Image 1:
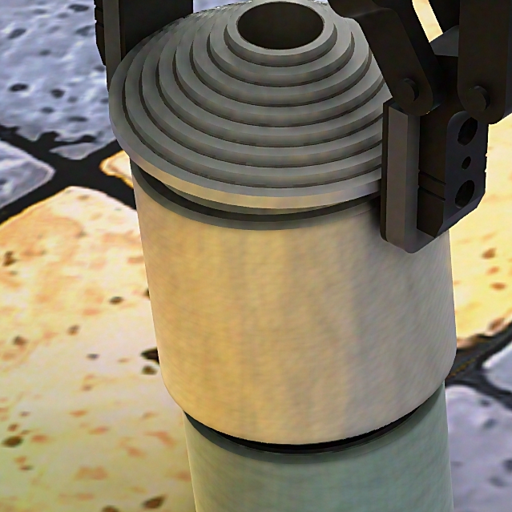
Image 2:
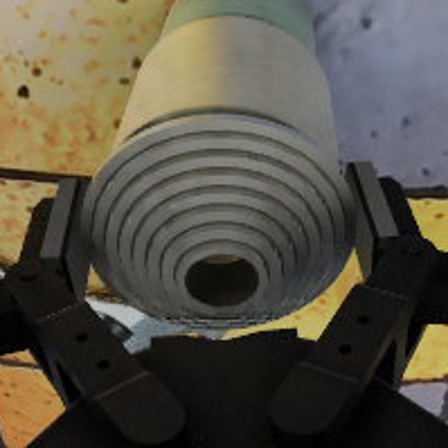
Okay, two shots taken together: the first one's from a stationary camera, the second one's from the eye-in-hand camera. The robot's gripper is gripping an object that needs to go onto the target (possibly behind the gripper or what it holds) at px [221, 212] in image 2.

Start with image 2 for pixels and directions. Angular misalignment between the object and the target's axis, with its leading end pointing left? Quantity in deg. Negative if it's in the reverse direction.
5
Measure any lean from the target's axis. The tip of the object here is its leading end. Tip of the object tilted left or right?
Left
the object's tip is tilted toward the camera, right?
no
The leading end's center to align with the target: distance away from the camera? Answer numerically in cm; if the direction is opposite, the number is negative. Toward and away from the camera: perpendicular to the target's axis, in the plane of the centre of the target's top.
-0.01
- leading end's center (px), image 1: (281, 106)
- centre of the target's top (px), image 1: (284, 134)
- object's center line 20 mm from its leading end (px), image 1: (280, 29)
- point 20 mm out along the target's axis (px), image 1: (276, 57)
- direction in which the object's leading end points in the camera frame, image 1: [0.02, 0.77, 0.63]
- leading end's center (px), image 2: (219, 229)
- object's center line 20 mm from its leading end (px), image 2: (221, 278)
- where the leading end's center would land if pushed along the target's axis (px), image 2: (220, 212)
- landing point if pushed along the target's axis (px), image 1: (284, 134)
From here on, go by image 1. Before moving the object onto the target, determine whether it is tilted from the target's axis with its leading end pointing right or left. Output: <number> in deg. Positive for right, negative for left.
-5
